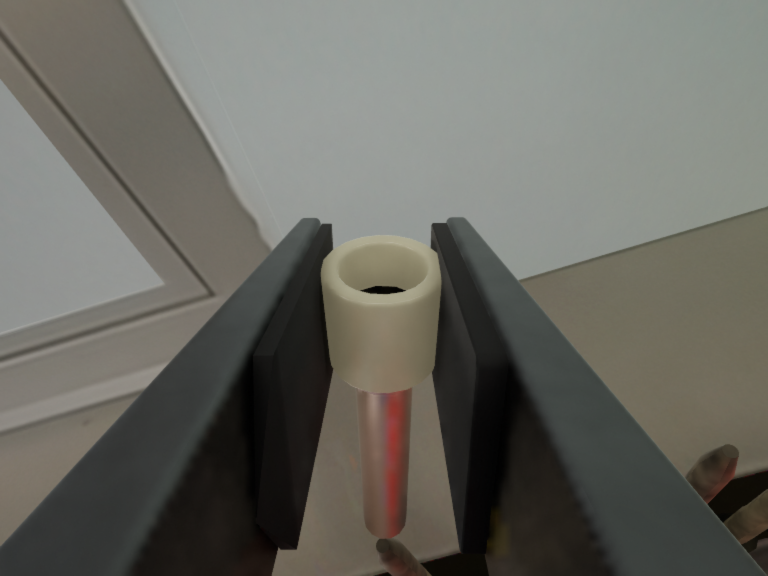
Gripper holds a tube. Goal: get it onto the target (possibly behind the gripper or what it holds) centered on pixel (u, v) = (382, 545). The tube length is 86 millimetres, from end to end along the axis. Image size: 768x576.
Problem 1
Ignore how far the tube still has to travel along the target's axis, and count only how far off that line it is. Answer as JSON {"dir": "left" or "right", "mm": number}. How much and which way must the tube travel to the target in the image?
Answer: {"dir": "left", "mm": 2.6}

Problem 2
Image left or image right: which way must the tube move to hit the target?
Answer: Image left

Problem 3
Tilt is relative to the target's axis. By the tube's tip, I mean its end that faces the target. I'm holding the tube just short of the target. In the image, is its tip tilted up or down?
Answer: Down

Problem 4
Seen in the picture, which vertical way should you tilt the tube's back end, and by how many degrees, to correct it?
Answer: Down, 11.9°

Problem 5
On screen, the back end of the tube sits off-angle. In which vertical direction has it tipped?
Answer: Up

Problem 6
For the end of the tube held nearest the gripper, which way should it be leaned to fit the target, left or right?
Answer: left

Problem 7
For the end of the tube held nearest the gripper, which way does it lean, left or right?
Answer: right

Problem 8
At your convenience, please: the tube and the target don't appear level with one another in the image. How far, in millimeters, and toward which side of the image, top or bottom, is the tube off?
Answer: Toward the top, 5.5 mm

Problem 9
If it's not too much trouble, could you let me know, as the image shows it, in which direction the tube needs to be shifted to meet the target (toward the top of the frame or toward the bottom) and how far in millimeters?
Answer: Toward the bottom of the frame, 5.5 mm
